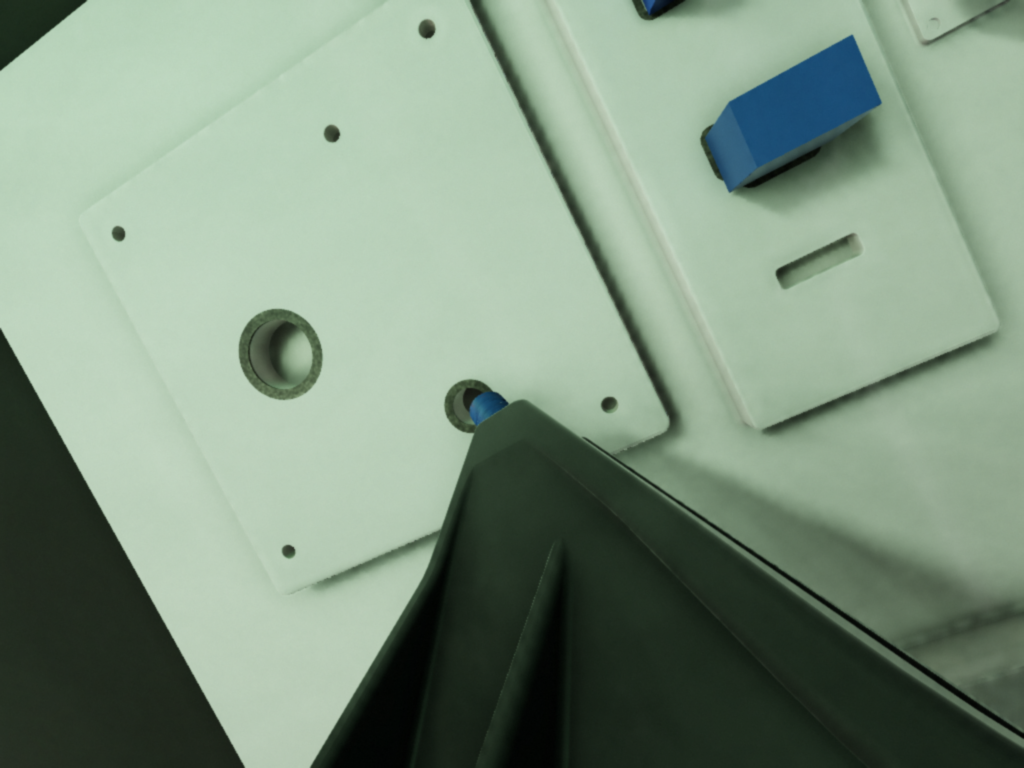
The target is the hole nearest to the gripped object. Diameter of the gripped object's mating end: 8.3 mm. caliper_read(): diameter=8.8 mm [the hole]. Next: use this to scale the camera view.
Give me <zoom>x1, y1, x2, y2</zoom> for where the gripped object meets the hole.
<zoom>410, 330, 570, 490</zoom>
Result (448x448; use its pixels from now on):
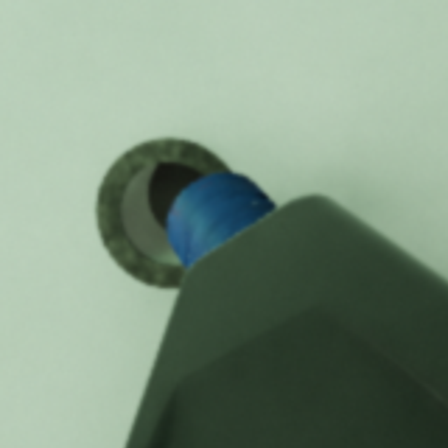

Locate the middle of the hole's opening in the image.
(170, 214)

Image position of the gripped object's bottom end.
(215, 219)

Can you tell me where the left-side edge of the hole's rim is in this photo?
(118, 212)

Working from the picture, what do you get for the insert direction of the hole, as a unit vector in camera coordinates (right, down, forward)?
[0.15, -0.13, 0.98]

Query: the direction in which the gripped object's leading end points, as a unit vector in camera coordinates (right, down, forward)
[-0.34, -0.31, 0.89]

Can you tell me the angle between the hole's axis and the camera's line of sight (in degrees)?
17°

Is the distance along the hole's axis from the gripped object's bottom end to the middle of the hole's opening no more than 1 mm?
no

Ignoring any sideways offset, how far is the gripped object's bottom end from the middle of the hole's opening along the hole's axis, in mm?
8 mm

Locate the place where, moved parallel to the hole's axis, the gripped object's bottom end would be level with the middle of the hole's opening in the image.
(234, 202)

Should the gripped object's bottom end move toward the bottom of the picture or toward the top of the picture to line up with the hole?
down

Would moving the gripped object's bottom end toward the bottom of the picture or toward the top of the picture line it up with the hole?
down

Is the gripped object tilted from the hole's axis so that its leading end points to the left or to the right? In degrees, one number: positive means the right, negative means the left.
-28

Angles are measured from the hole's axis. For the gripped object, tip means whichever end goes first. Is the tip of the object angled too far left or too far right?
Too far left

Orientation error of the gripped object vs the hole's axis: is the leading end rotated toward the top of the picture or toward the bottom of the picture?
up

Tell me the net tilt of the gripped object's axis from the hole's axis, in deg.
31°
